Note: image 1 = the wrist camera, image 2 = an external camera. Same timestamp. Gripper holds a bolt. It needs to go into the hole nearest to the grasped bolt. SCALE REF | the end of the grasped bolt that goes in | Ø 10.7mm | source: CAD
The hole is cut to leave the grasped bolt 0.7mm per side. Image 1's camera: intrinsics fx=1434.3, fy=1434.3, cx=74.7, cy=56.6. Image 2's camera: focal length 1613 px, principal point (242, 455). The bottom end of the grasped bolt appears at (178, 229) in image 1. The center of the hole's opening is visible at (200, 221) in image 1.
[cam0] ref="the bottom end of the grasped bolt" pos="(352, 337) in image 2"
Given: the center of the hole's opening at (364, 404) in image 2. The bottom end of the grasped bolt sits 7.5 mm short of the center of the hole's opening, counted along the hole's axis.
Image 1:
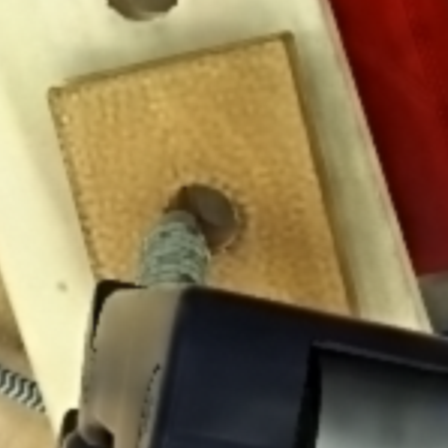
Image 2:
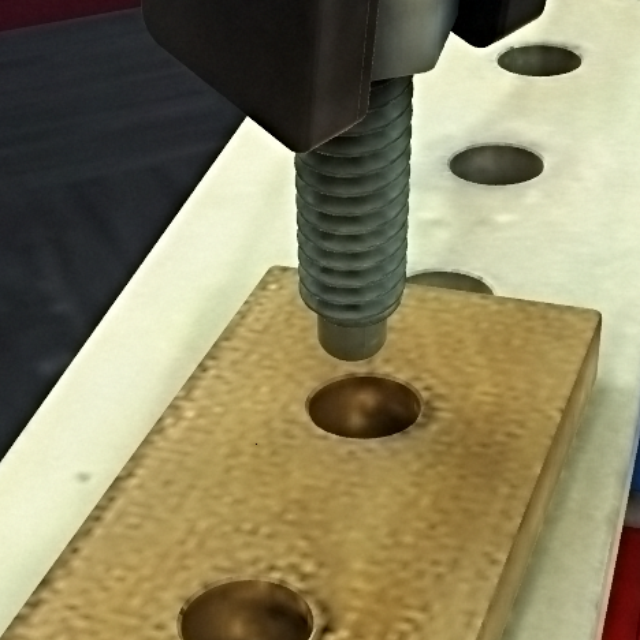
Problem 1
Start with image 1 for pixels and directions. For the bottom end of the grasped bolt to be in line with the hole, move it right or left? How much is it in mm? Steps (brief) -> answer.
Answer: Leading end at (178, 229), hole at (200, 221)
Gap along the axis ≈ 7.5 mm
Pushed straight in, it lands at (188, 216)
Its miss has a component of 11.4 px left
Scale that way ≈ 5.95 px/mm
Offset = 11.4 / 5.95 = 1.9 mm
=> Right, 1.9 mm

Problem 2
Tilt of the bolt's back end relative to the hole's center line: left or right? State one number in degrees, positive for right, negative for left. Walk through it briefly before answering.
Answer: Leading end at (178, 229)
10 mm back along its center line: (174, 261)
If it were straight, that would be at (163, 247)
The difference has a component of 10.4 px right
At about 6.36 px/mm, that's 10.4 / 6.36 = 1.6 mm
Its back end leans asin(1.6 / 10) = 9° that way, so its leading end points left
=> 9

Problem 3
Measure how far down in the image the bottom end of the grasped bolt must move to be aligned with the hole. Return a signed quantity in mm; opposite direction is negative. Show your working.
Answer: Leading end at (178, 229), hole at (200, 221)
Gap along the axis ≈ 7.5 mm
Pushed straight in, it lands at (188, 216)
Its miss has a component of 4.4 px up in the image
Scale that way ≈ 5.84 px/mm
Offset = 4.4 / 5.84 = 0.8 mm
=> 0.8

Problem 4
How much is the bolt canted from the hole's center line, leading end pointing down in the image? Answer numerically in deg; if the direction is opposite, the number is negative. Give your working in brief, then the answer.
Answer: Leading end at (178, 229)
10 mm back along its center line: (174, 261)
If it were straight, that would be at (163, 247)
The difference has a component of 14.0 px down in the image
At about 6.24 px/mm, that's 14.0 / 6.24 = 2.2 mm
Its back end leans asin(2.2 / 10) = 13° that way, so its leading end points up in the image
=> -13

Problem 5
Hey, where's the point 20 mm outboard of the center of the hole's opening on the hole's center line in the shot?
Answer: (172, 258)

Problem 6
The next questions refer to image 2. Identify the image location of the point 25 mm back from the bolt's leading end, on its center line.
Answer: (352, 160)

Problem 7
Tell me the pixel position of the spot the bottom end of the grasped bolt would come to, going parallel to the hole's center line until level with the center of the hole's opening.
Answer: (353, 396)
